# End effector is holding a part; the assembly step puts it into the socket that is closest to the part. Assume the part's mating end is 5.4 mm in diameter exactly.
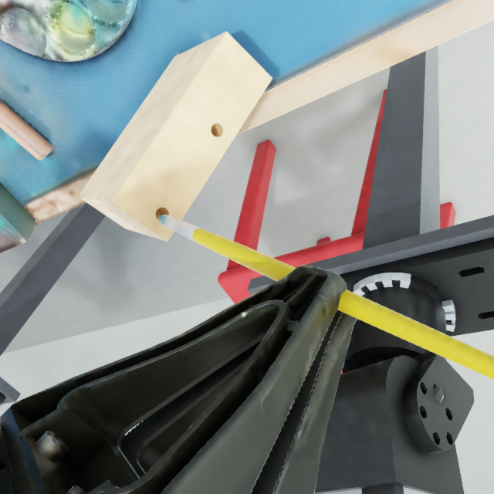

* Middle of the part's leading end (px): (160, 218)
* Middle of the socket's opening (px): (162, 214)
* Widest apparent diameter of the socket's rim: 14 px
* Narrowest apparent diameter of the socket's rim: 13 px
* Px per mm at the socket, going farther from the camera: 2.2
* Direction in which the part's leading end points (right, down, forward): [-0.46, -0.19, 0.87]
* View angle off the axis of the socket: 21 degrees
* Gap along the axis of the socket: 0.31 cm
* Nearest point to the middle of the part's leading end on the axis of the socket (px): (164, 214)
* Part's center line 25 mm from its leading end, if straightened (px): (183, 222)
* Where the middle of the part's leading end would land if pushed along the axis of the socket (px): (157, 217)
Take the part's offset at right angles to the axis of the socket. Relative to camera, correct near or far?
Far
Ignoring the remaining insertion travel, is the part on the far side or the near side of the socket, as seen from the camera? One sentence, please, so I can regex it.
It is on the near side.
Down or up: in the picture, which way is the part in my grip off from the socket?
down
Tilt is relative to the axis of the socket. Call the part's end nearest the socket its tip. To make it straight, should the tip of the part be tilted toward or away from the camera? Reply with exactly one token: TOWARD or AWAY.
TOWARD
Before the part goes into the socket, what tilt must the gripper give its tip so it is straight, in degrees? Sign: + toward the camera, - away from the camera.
+2°
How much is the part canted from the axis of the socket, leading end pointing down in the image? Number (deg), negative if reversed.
-4
